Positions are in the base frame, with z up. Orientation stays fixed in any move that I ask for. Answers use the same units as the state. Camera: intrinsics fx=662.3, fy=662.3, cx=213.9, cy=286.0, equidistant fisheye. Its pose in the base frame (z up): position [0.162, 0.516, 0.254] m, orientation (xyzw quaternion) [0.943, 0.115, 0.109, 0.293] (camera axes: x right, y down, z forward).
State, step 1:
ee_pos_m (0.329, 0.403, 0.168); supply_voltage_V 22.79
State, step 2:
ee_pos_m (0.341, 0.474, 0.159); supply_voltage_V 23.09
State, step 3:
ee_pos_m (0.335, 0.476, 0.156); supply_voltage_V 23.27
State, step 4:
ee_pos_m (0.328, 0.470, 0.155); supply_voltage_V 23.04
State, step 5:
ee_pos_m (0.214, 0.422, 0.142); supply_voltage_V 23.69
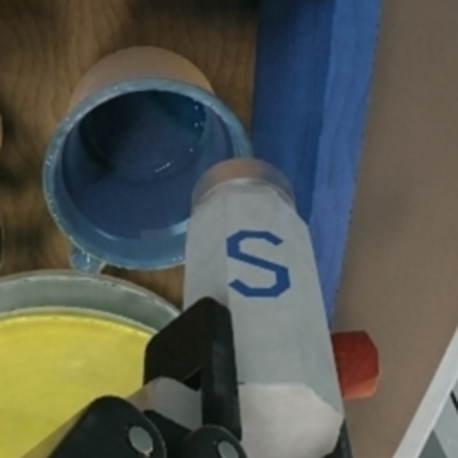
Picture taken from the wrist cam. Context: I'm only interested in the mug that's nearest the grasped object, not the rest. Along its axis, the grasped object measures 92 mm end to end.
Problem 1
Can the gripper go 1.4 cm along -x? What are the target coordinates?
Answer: (0.200, 0.422, 0.142)
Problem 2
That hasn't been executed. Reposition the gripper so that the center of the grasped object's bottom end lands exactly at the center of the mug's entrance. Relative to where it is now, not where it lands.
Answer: (-0.024, -0.015, -0.031)
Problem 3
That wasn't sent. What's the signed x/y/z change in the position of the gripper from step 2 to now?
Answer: (-0.127, -0.052, -0.017)
